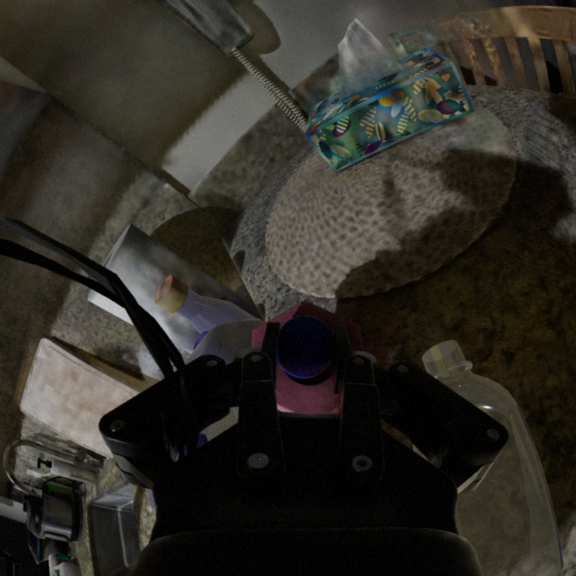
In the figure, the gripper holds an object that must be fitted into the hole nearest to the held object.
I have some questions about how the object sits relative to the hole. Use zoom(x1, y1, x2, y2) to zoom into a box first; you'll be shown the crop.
zoom(230, 290, 350, 410)
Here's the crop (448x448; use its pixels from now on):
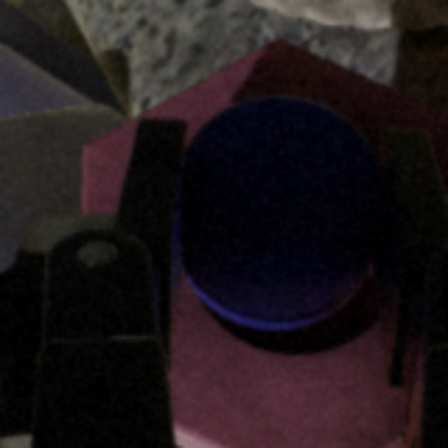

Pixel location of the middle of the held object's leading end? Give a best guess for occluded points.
(275,238)

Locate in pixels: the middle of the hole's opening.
(296,249)

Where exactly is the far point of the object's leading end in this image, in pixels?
(295,155)

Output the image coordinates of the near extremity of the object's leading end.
(252,328)

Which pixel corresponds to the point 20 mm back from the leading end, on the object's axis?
(282,175)

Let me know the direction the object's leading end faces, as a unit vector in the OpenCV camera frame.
[0.00, 0.64, 0.77]

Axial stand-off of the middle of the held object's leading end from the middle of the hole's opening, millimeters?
5 mm

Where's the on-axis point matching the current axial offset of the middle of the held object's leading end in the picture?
(298,239)

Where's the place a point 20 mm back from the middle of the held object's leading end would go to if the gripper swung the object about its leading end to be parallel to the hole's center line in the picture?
(284,192)

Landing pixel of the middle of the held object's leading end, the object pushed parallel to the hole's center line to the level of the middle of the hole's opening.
(273,248)

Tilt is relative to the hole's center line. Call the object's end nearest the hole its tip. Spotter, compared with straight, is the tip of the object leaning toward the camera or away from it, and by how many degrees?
Toward the camera, 6.9°

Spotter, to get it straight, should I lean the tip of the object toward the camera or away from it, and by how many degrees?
Away from the camera, 6.9°

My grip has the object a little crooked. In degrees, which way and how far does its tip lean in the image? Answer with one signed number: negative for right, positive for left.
-2.3°

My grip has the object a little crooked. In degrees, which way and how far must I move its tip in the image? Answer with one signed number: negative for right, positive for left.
2.3°
